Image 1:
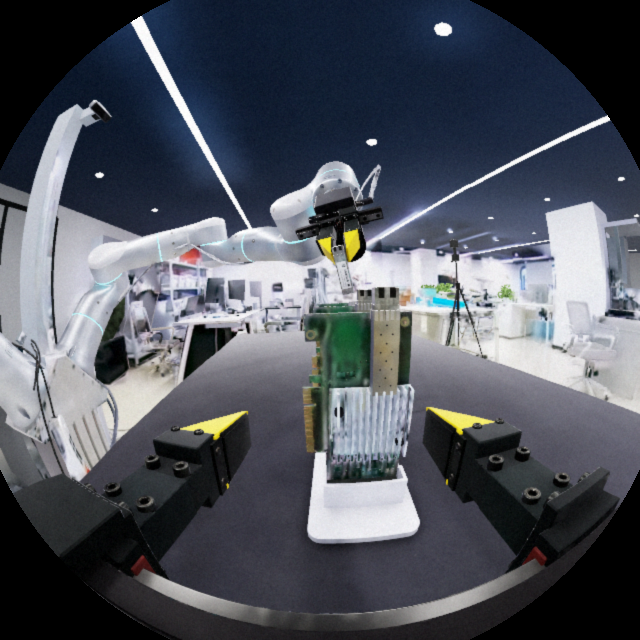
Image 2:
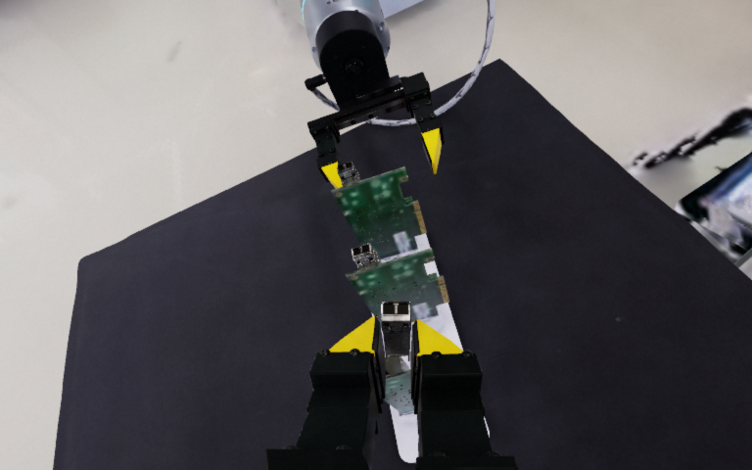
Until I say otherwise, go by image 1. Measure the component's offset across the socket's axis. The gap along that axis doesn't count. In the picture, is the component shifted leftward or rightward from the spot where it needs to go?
It's shifted leftward.
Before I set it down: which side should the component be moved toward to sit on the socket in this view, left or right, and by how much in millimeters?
Right, 7.6 millimeters
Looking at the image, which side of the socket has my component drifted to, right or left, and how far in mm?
Left, 7.6 mm
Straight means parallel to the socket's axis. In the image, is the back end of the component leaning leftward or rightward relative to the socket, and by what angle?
Leftward, 11°
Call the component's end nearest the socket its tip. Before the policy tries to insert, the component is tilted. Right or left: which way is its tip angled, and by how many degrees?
Right, 11 degrees
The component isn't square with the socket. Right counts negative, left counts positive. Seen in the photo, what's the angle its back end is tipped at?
11°
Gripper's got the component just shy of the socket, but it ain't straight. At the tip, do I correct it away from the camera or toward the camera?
Toward
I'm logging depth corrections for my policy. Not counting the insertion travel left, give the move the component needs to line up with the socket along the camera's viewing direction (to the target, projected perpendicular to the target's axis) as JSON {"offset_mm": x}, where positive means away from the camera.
{"offset_mm": 2.5}
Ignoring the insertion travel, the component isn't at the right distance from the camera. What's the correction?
Move it farther from the camera.
